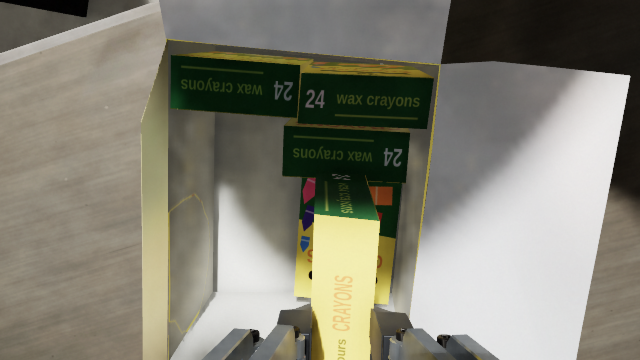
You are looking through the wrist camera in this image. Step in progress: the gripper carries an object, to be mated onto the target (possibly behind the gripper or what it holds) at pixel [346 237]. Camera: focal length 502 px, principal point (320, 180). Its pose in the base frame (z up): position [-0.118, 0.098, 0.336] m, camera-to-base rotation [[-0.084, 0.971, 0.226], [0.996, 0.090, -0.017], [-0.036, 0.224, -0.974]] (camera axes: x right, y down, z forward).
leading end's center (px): (336, 254)
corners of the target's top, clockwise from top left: (302, 167), (403, 175), (387, 304), (292, 295)
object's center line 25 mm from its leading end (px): (335, 275)
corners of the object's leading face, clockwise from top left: (315, 170), (365, 173), (355, 331), (310, 328)
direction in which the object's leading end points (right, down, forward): [0.05, -0.28, 0.96]
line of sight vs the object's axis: 25 deg
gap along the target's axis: 68.6 mm
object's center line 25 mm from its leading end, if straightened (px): (336, 272)
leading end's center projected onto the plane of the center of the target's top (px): (337, 218)
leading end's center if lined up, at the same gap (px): (348, 278)
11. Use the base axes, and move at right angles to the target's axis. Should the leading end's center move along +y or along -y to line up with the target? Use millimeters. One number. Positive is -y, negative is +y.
-7.8
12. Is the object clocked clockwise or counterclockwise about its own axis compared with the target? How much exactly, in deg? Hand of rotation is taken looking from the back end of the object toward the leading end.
2 deg counterclockwise
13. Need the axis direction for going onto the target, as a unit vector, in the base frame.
[0.00, 0.00, -1.00]
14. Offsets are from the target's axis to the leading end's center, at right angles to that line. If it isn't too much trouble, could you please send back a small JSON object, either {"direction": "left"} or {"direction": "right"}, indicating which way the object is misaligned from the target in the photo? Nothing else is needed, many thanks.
{"direction": "left"}
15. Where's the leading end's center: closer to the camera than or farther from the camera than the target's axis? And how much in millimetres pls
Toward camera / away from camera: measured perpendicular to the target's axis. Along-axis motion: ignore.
14.4 mm closer
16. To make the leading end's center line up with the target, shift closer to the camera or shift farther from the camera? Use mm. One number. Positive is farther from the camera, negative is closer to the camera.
14.4
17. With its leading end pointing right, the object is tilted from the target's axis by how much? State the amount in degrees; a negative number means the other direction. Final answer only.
1
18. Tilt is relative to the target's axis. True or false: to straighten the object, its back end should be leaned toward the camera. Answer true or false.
true
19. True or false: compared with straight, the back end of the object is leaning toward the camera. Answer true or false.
false
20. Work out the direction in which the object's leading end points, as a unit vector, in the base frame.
[-0.06, 0.01, -1.00]
